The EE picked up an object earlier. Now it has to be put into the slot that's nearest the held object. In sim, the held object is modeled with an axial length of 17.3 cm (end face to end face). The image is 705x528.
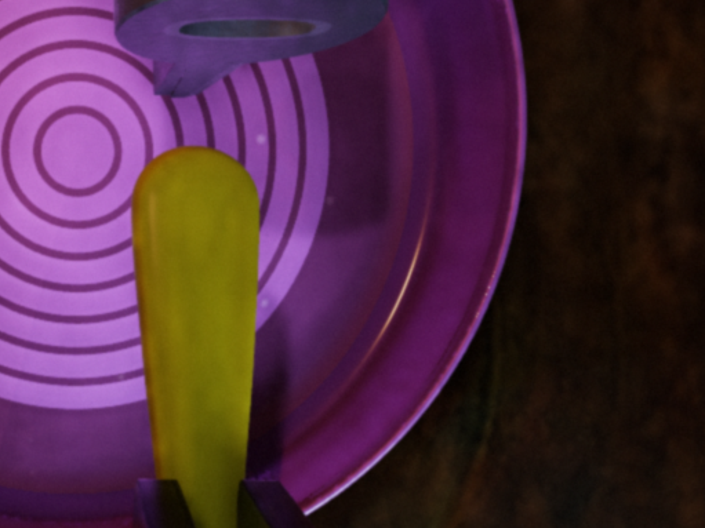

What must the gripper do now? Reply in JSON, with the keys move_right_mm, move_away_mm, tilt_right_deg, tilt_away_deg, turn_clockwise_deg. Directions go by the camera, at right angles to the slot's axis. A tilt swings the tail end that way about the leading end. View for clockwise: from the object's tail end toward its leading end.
{"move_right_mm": 9.6, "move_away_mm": 0.2, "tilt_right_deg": 0, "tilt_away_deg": 7, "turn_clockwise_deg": 0}
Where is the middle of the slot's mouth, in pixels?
[247, 28]
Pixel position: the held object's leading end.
[194, 146]
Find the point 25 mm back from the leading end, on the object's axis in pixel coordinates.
[195, 286]
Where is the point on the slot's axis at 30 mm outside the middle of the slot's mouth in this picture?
[249, 203]
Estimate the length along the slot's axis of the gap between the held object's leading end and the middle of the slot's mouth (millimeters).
19
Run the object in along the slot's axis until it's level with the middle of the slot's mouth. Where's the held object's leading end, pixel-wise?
[192, 33]
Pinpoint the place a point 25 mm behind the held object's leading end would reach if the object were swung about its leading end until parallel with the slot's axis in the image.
[196, 288]
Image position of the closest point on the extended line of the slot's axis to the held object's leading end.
[249, 143]
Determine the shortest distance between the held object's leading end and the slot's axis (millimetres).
10
